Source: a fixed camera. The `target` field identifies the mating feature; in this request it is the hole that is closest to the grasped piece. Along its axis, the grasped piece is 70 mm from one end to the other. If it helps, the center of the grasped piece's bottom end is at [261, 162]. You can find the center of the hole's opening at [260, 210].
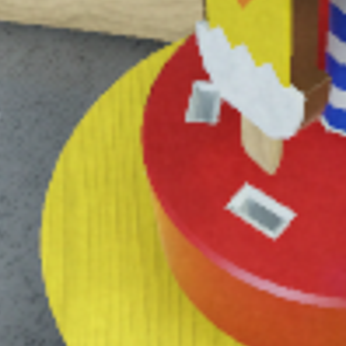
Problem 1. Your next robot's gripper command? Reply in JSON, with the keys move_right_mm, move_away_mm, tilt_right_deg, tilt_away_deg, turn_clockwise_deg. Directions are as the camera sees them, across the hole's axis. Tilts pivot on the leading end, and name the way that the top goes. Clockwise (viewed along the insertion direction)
{"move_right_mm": 0.1, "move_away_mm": 0.3, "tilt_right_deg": -1, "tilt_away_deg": -2, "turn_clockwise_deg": -12}
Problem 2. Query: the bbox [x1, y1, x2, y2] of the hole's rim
[231, 188, 289, 233]
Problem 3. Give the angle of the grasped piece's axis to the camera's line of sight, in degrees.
40 deg
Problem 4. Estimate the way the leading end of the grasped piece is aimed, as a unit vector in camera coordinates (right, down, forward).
[0.24, 0.66, 0.71]
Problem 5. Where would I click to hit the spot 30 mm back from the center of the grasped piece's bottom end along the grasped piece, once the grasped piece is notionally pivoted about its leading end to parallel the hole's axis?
[259, 51]
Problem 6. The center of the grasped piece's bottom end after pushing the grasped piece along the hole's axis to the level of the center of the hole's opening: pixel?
[260, 211]
